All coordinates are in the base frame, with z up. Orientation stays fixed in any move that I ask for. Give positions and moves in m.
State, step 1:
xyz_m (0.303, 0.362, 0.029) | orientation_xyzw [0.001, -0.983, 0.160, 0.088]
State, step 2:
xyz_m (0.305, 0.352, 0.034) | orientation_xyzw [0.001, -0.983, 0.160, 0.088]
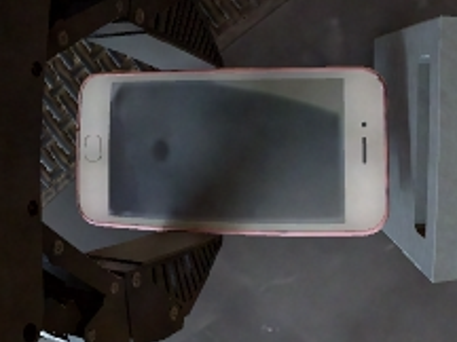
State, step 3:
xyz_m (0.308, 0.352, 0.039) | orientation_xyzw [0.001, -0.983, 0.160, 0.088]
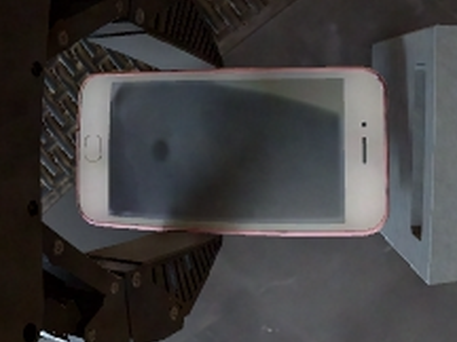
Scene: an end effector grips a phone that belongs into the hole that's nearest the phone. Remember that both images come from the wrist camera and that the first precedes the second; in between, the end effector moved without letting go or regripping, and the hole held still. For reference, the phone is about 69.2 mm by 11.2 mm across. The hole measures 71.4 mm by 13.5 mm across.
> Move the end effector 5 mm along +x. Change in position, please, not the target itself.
(0.005, 0.000, 0.000)
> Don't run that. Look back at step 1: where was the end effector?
(0.303, 0.362, 0.029)
